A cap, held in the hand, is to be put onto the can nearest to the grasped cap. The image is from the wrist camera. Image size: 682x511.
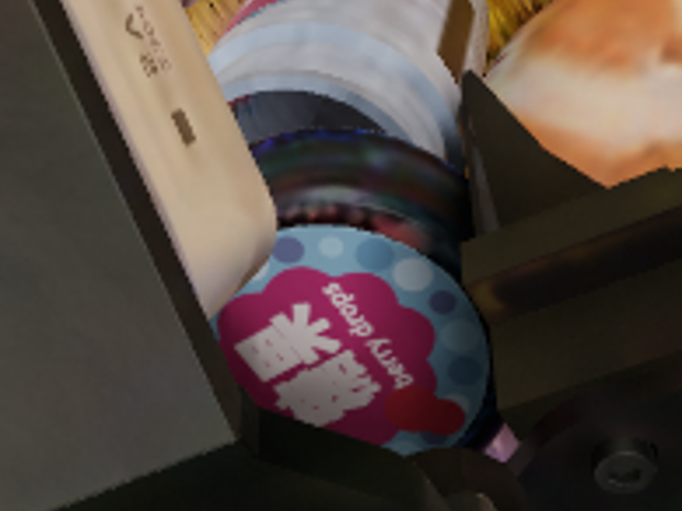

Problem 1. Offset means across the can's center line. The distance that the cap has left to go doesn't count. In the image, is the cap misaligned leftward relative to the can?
No
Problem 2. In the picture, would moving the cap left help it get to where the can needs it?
Yes
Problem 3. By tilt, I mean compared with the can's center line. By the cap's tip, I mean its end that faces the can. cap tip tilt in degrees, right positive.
-6
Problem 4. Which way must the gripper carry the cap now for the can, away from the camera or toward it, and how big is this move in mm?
Toward the camera, 6.3 mm.
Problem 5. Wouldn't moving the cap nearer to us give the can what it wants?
Yes
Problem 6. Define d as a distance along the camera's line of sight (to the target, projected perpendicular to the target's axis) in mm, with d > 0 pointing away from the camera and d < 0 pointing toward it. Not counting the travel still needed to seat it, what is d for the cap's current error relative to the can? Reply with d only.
6.3
